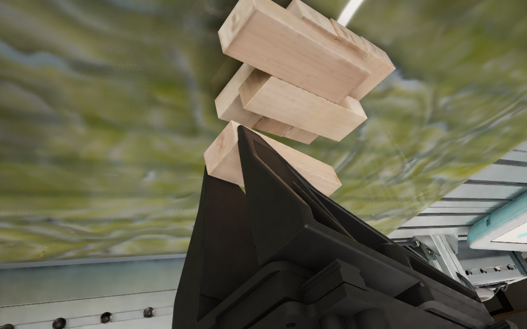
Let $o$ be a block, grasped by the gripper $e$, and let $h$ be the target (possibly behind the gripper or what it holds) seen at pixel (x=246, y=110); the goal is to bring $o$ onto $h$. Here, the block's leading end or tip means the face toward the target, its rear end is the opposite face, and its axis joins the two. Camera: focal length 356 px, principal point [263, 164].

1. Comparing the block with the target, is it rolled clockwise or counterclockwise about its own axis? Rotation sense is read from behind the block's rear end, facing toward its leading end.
clockwise
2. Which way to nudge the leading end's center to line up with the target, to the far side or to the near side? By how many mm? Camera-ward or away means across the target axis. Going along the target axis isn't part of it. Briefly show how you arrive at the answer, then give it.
Leading end at [273, 160], target at [246, 110]
Gap along the axis ≈ 32.8 mm
Pushed straight on, it lands at [260, 115]
Its miss has a component of 8.3 px to the far side
Scale that way ≈ 1.13 px/mm
Offset = 8.3 / 1.13 = 7.3 mm
Answer: 7.3 mm to the near side
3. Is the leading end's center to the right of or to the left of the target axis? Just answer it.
right
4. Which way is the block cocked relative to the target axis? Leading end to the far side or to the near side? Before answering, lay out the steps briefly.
Leading end at [273, 160]
10 mm back along its center line: [278, 174]
If it were straight, that would be at [277, 176]
The difference has a component of 1.5 px to the near side
At about 0.96 px/mm, that's 1.5 / 0.96 = 1.6 mm
Its rear end leans asin(1.6 / 10) = 9° that way, so its leading end points to the far side
Answer: far side
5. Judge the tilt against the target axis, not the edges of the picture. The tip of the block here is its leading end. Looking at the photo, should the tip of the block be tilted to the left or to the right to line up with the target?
To the right.
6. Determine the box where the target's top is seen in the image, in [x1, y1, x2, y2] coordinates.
[217, 89, 276, 129]
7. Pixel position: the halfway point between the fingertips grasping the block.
[233, 149]
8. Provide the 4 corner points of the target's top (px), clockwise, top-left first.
[241, 89], [276, 103], [251, 129], [217, 118]
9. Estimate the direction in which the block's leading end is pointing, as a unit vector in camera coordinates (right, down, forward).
[-0.26, -0.70, 0.66]
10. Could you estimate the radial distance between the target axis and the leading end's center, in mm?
9.9
